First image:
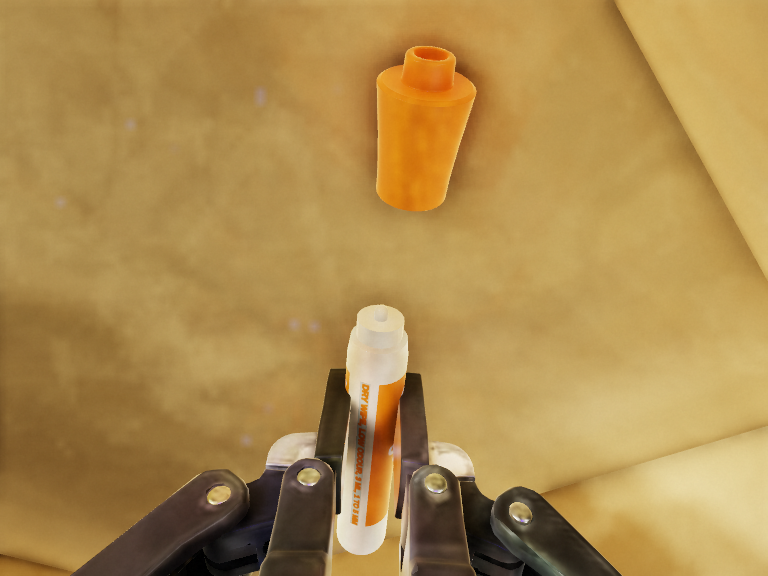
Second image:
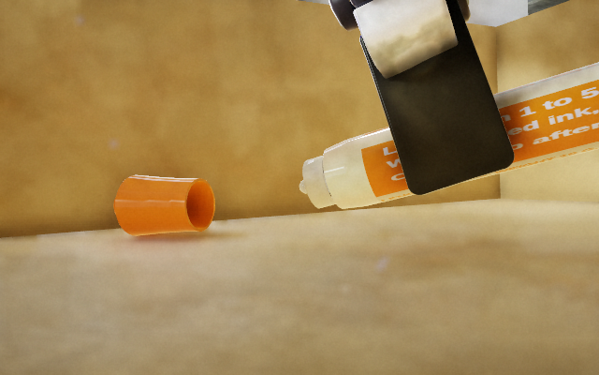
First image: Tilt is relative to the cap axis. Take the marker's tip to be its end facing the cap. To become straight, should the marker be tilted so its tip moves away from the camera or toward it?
It should be tilted so its tip moves toward the camera.
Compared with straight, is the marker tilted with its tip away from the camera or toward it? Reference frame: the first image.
It's tilted with its tip away from the camera.
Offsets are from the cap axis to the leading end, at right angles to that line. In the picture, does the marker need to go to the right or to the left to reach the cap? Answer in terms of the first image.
It needs to go to the right.
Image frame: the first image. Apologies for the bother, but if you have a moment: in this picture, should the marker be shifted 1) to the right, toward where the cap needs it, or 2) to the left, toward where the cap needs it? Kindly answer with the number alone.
1
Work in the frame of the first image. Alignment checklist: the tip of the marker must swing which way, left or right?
right
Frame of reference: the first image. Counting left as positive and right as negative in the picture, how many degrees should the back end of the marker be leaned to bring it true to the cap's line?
2°
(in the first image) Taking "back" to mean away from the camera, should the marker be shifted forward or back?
back
